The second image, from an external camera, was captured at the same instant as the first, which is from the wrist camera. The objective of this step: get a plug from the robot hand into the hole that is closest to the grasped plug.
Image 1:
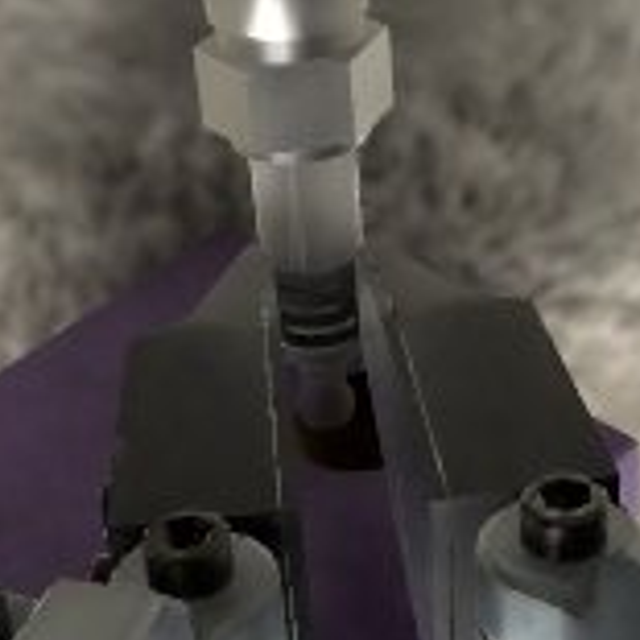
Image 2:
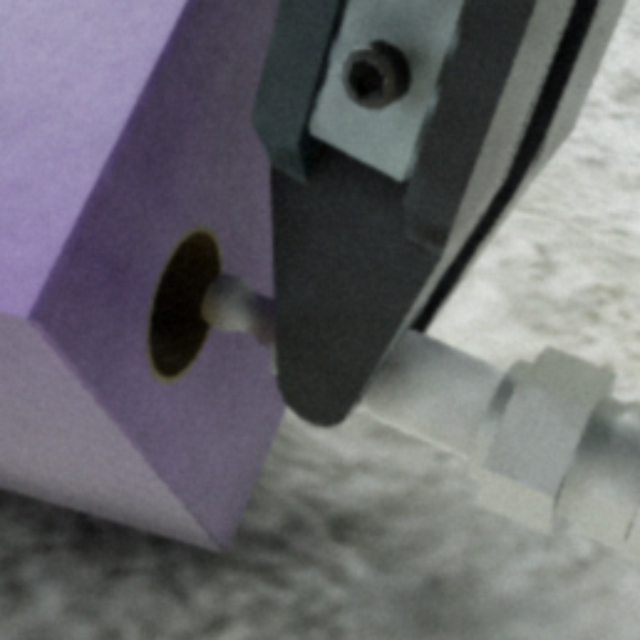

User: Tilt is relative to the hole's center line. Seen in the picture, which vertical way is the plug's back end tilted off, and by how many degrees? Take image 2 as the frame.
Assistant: Down, 7.6°

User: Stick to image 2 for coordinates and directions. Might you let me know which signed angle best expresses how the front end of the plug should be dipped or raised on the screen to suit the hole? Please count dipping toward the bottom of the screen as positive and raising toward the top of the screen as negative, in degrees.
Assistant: +7.6°

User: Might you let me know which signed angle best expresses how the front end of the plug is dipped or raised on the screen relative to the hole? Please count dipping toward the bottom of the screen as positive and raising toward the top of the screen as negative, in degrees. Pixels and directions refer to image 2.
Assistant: -7.6°

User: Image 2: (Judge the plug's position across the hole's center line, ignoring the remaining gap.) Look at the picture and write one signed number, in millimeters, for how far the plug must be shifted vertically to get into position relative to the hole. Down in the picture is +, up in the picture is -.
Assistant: +2 mm

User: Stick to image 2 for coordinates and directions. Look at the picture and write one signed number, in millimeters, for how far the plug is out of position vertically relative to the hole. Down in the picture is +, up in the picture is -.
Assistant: -2 mm

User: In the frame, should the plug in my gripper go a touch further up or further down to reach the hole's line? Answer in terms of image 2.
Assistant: down

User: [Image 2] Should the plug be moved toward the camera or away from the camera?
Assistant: toward the camera

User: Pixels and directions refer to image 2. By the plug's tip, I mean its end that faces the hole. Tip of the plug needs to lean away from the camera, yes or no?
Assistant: No
